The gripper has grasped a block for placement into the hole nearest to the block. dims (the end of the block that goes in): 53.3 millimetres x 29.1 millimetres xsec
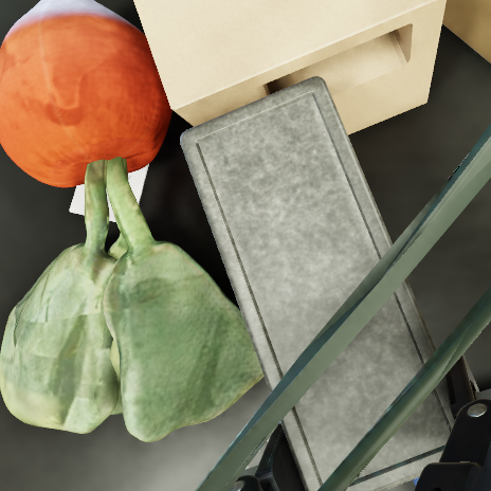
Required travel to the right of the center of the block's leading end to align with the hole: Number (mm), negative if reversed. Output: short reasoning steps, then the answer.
Leading end at (258, 115), hole at (338, 74)
Gap along the axis ≈ 1.6 mm
Pushed straight in, it lands at (257, 111)
Its miss has a component of 89.3 px to the left
Scale that way ≈ 2.79 px/mm
Offset = 89.3 / 2.79 = 32.0 mm
=> 32.0
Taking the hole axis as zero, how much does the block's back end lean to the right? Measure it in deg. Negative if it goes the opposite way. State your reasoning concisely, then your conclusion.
Leading end at (258, 115)
50 mm back along its center line: (308, 243)
If it were straight, that would be at (307, 243)
The difference has a component of 1.2 px to the right
At about 2.89 px/mm, that's 1.2 / 2.89 = 0.4 mm
Its back end leans asin(0.4 / 50) = 0° that way
=> 0
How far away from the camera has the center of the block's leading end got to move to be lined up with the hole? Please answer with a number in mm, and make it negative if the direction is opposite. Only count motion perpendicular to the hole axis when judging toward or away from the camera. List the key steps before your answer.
Leading end at (258, 115), hole at (338, 74)
Gap along the axis ≈ 1.6 mm
Pushed straight in, it lands at (257, 111)
Its miss has a component of 3.8 px further from the camera
Scale that way ≈ 1.16 px/mm
Offset = 3.8 / 1.16 = 3.3 mm
=> -3.3
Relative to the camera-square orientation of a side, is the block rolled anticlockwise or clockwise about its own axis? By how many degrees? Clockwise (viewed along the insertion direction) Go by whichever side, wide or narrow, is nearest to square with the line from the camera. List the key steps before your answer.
Across its leading end, its midline runs from (193, 142) to (324, 87)
Square to the camera, that would run from (190, 140) to (325, 90)
So it's rolled about 7° anticlockwise
=> 7° anticlockwise
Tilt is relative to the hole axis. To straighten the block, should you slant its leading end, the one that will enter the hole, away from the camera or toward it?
away
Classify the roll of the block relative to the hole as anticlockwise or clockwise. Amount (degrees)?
0°
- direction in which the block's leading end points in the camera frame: [-0.37, -0.92, 0.14]
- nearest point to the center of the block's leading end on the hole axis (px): (340, 78)
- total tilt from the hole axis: 2°
